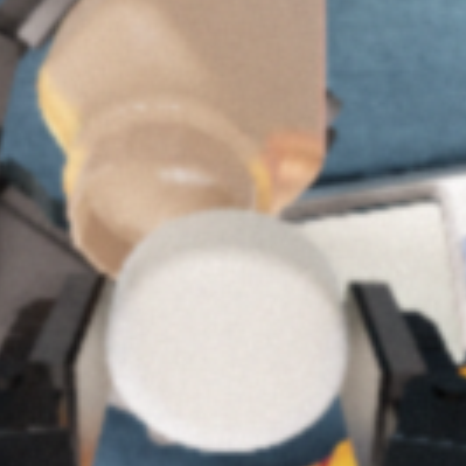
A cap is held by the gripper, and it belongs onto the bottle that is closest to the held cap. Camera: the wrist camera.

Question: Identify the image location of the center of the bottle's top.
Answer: (159,229)
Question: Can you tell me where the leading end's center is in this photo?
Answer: (228,311)
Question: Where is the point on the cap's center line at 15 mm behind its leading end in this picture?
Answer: (227,360)
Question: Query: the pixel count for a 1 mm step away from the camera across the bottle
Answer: 3.9
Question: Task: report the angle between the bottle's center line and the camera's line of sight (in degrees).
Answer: 43 deg
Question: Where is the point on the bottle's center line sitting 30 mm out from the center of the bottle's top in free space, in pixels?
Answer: (135,352)
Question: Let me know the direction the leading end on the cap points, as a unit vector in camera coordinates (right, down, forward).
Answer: [-0.04, -0.48, 0.88]
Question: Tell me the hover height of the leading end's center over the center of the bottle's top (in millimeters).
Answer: 15 mm
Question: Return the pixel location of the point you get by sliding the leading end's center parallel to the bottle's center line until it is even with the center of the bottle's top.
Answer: (235,251)
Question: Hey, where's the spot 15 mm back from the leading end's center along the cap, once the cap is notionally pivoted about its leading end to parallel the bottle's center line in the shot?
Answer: (221,377)
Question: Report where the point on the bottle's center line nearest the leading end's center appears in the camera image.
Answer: (147,288)
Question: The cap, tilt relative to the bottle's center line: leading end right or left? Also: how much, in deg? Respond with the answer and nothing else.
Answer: left, 2 deg
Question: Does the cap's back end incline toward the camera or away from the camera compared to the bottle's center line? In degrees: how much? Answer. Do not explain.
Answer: toward, 16 deg
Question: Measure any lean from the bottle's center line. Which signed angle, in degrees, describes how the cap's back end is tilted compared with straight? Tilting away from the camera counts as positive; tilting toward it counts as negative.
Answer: -16°
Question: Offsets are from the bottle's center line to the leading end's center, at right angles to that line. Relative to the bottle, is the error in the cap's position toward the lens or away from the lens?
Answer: Away from the lens
